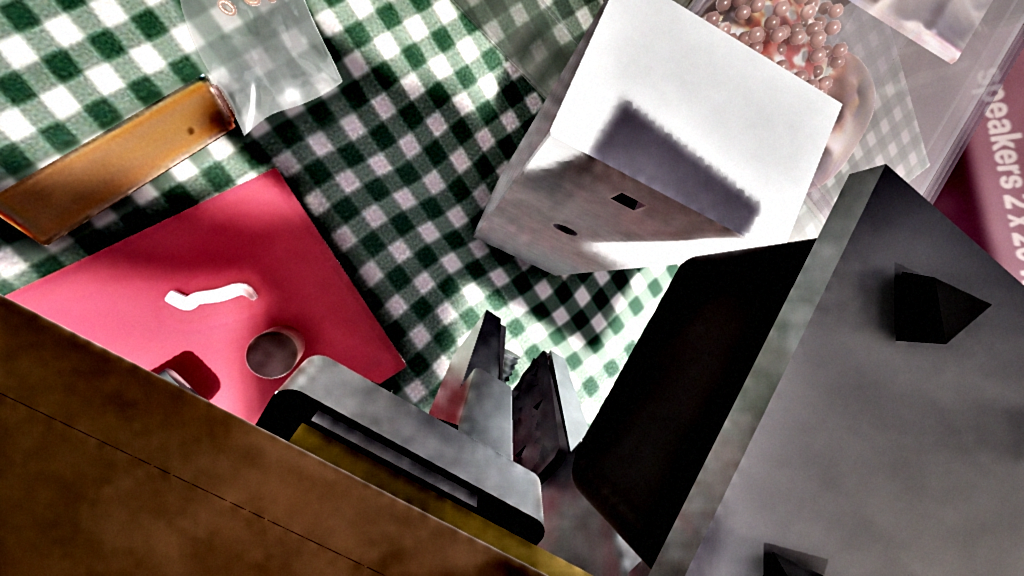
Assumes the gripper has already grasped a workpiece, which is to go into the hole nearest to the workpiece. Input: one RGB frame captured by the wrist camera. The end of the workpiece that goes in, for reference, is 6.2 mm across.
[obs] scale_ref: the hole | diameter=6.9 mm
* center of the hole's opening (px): (565, 229)
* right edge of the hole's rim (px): (577, 235)
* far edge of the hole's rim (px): (563, 232)
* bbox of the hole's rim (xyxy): [552, 223, 577, 235]
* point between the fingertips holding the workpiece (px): (508, 358)
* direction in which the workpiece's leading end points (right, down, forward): [0.45, -0.89, -0.06]
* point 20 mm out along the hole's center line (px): (533, 302)
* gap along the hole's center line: 34.0 mm
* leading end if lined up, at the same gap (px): (510, 353)
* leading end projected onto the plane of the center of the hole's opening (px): (563, 231)
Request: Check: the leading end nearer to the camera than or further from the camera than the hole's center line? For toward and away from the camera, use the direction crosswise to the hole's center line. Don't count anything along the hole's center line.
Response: further
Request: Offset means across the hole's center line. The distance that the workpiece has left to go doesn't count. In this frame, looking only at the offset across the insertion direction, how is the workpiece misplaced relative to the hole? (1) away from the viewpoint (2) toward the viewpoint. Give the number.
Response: 1
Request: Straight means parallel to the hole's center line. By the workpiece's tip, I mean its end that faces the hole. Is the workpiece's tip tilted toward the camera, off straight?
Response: Yes.
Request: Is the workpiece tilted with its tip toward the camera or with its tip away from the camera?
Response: It's tilted 7° with its tip toward the camera.
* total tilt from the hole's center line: 8 degrees
